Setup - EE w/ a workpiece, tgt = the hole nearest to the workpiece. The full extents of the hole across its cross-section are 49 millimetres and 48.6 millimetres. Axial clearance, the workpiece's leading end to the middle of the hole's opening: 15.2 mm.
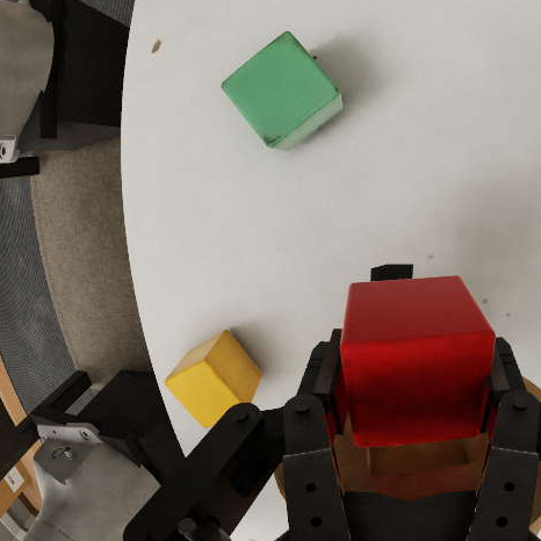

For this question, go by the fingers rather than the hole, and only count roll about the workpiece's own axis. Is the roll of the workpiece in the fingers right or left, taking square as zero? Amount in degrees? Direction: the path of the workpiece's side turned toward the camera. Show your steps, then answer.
Across its leading end, its midline runs from x=357, y=407 to x=467, y=397
Square in the fingers, that would run from x=357, y=403 to x=468, y=401
So it's rolled about 5° right
Final answer: 5 deg right
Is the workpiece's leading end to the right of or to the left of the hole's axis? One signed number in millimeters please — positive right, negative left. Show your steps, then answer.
Leading end at x=412, y=403, hole at x=421, y=428
Gap along the axis ≈ 15.2 mm
Pushed straight in, it lands at x=413, y=429
Its miss has a component of 8.2 px left
Scale that way ≈ 2.29 px/mm
Offset = 8.2 / 2.29 = 3.6 mm
Final answer: -3.6
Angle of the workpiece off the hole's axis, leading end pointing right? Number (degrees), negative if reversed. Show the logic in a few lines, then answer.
Leading end at x=412, y=403
30 mm back along its center line: x=412, y=345
If it were straight, that would be at x=411, y=342
The difference has a component of 1.0 px right
At about 2.7 px/mm, that's 1.0 / 2.7 = 0.4 mm
Its tail end leans asin(0.4 / 30) = 1° that way, so its leading end points left
Final answer: -1
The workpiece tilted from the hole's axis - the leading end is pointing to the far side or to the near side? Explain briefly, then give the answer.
If it were straight, the workpiece would be seen about 50° from end-on
It's seen about 46° from end-on
Its tail end leans 50 - 46 = 4° to the near side, so its leading end points to the far side
Final answer: Far side
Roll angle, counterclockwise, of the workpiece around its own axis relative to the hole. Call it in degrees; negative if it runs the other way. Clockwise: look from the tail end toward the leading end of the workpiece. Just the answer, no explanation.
-3
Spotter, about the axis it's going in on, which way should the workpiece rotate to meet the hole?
Counterclockwise
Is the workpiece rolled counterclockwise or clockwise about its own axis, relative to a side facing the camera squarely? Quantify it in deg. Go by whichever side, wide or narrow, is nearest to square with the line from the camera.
6 deg counterclockwise
